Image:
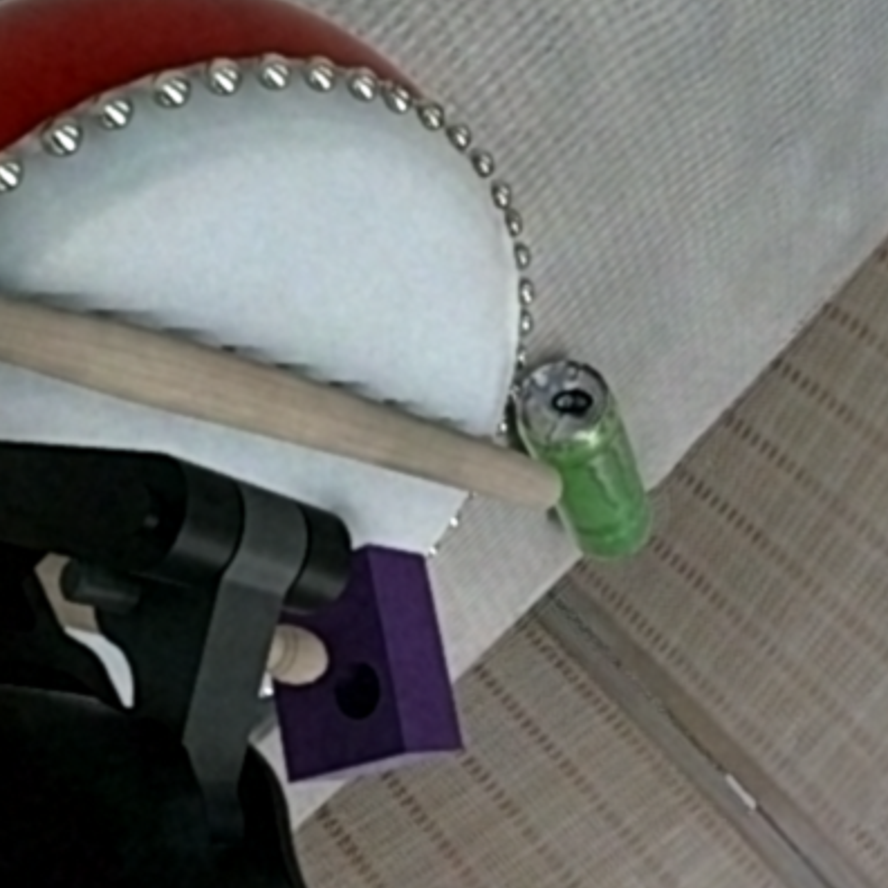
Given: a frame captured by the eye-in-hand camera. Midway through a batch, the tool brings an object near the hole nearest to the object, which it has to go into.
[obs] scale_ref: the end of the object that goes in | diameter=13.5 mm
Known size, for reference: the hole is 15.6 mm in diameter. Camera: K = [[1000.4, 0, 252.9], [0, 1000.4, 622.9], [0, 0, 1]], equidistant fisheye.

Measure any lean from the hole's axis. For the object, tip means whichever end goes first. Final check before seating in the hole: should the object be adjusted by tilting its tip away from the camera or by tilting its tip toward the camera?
It should be adjusted by tilting its tip 5° away from the camera.

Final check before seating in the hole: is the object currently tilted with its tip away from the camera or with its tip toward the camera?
It is tilted with its tip 5° toward the camera.

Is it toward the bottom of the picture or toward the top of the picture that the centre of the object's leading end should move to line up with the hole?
down

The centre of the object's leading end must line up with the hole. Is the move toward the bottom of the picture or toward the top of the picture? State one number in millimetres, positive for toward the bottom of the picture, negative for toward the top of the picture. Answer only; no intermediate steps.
6.6

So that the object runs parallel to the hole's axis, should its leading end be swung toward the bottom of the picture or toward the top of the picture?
up

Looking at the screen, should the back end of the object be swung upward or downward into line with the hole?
downward

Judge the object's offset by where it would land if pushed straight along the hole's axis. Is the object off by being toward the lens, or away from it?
Toward the lens, 3.8 mm.

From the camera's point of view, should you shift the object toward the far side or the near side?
The far side
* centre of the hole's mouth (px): [356, 690]
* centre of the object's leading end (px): [320, 663]
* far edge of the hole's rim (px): [334, 689]
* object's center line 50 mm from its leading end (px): [156, 613]
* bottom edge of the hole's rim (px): [355, 719]
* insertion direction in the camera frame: [0.72, 0.06, 0.69]
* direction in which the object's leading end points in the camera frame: [0.76, 0.24, 0.61]
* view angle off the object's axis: 48 deg
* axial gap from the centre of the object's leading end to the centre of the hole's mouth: 19.2 mm
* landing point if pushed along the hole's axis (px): [368, 665]
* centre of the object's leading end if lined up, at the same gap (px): [308, 689]
